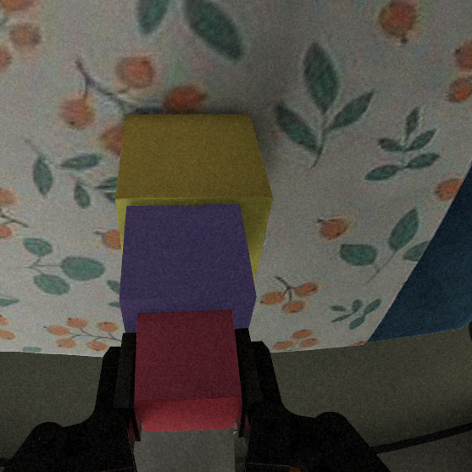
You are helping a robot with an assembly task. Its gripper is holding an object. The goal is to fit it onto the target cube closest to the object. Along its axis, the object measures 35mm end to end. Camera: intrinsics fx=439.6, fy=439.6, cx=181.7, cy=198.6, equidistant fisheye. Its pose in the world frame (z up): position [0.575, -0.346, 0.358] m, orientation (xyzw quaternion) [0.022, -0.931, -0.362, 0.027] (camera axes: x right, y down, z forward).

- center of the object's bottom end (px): (185, 334)
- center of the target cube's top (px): (187, 334)
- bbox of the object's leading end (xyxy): [137, 308, 232, 355]
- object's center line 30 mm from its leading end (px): (188, 405)
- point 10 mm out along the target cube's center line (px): (188, 355)
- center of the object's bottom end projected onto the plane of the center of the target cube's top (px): (185, 328)
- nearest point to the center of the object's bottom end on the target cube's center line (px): (187, 339)
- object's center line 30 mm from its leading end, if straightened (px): (188, 405)

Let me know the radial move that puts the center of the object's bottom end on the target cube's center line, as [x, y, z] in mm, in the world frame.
[-1.0, 4.3, 0.0]

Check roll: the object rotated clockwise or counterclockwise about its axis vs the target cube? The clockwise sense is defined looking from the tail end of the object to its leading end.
counterclockwise

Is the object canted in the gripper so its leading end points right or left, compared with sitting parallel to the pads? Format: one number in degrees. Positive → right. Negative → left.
0

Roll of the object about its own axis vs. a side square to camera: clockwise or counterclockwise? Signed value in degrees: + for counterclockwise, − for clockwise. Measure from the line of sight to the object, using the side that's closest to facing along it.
0

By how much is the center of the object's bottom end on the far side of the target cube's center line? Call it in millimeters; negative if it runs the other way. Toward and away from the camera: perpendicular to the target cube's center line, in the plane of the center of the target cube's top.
-4.4

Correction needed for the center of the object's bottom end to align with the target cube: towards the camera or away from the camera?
away

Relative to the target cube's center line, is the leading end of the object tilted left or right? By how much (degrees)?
0 degrees

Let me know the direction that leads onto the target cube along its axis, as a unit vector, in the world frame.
[0.00, 0.00, -1.00]

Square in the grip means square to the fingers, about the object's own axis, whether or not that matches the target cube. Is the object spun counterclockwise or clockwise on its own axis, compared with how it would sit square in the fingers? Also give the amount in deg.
0 degrees

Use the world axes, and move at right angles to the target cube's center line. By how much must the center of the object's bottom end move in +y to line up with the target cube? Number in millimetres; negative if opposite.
4.3
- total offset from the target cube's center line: 4.4 mm
